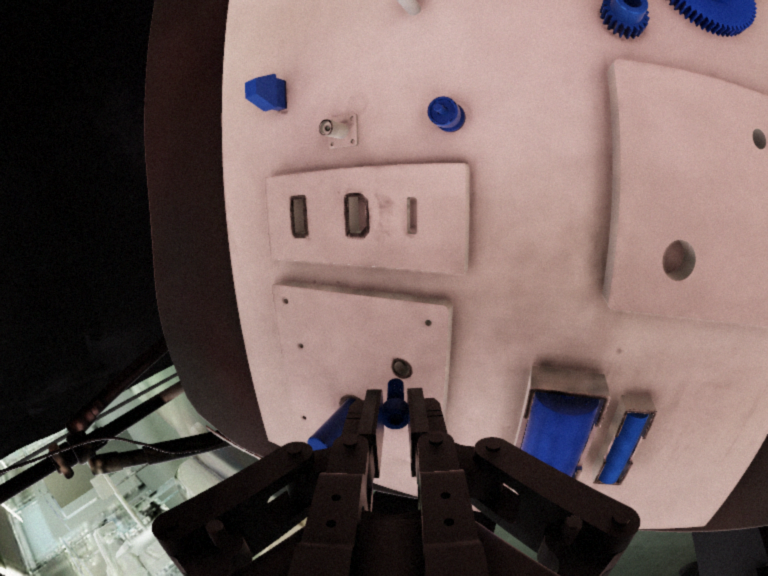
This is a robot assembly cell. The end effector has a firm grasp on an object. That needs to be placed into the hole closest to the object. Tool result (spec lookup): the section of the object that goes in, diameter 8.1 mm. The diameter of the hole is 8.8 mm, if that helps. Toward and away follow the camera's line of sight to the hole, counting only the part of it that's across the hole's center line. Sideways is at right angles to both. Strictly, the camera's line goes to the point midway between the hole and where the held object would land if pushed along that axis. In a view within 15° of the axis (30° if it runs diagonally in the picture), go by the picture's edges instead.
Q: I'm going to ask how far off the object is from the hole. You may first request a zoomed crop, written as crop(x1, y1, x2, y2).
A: crop(340, 310, 440, 410)
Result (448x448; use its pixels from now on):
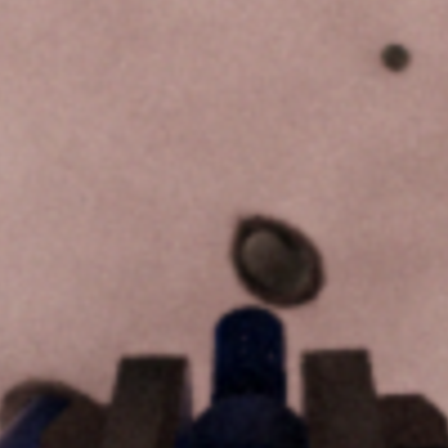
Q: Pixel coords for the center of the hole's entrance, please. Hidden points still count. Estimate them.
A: [274, 263]
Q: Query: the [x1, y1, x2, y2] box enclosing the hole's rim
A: [241, 230, 309, 294]
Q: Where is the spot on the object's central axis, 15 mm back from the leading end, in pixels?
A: [248, 411]
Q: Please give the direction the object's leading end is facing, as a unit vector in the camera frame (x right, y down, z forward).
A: [0.03, -0.31, 0.95]
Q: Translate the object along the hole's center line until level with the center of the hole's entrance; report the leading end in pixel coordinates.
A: [286, 283]
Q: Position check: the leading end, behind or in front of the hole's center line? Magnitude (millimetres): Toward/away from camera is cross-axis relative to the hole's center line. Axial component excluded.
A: 1.4 mm behind
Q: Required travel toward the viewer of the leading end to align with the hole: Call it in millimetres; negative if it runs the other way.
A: 1.4
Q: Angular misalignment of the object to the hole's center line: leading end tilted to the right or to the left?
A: left
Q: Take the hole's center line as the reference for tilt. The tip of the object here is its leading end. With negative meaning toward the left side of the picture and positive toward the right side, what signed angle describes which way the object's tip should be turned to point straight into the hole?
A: +20°
